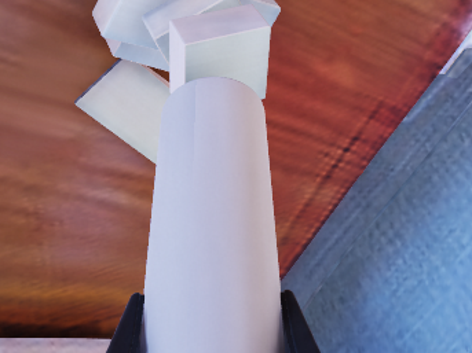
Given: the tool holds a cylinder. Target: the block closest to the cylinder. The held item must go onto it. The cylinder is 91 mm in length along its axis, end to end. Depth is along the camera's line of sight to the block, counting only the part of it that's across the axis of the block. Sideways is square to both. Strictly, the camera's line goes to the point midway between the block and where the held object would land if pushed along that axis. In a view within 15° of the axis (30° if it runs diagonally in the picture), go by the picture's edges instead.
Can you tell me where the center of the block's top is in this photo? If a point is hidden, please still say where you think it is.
[227, 73]

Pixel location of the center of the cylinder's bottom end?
[213, 115]

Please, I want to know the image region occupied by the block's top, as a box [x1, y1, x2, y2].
[183, 25, 271, 120]

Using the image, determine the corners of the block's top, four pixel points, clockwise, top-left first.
[184, 44], [271, 25], [266, 99], [183, 120]

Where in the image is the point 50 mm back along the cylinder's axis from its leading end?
[216, 263]

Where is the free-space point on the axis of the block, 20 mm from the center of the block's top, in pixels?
[253, 112]

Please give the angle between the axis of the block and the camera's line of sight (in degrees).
44 degrees

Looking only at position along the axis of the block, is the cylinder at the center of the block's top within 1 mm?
no

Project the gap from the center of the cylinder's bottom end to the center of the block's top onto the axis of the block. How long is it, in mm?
16.7 mm

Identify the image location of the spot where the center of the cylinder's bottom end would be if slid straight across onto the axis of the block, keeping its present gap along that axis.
[248, 105]

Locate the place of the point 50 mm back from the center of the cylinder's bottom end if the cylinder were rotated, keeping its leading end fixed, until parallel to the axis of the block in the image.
[290, 247]

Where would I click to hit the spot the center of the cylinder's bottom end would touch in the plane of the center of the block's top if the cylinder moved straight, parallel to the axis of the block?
[193, 81]

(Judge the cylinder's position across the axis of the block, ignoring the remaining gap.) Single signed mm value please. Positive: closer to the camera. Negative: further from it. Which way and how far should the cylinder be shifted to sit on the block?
-4.9

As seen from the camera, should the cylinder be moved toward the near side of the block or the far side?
far

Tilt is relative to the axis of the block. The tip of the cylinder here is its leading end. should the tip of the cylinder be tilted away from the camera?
no

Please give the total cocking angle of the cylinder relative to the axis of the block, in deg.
21 degrees
